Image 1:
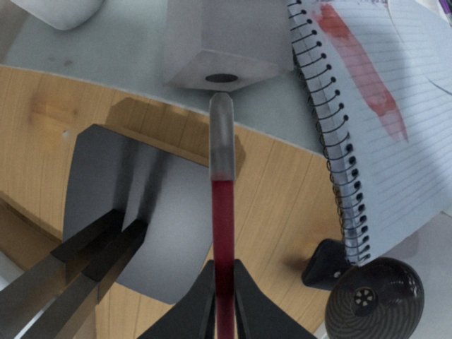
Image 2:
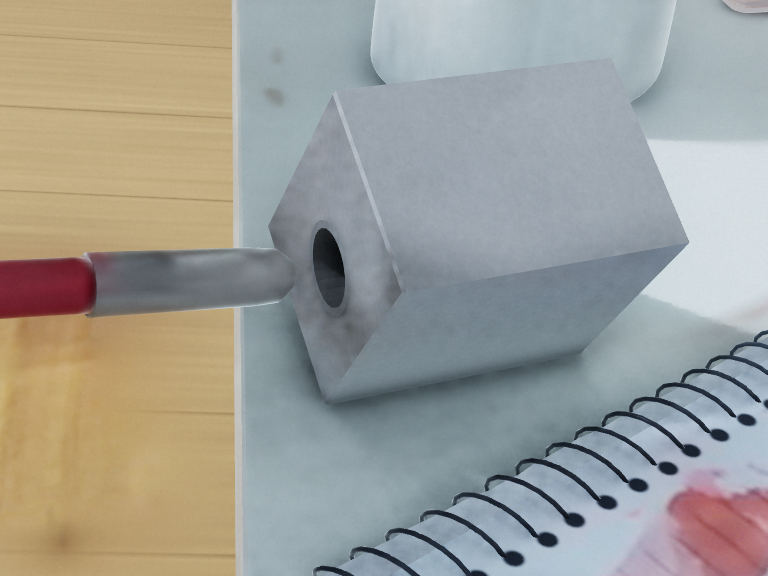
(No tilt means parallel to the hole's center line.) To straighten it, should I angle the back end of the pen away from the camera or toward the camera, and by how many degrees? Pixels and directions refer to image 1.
Away from the camera, 7 degrees

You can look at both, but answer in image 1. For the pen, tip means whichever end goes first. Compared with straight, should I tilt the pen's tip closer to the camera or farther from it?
Closer to the camera.
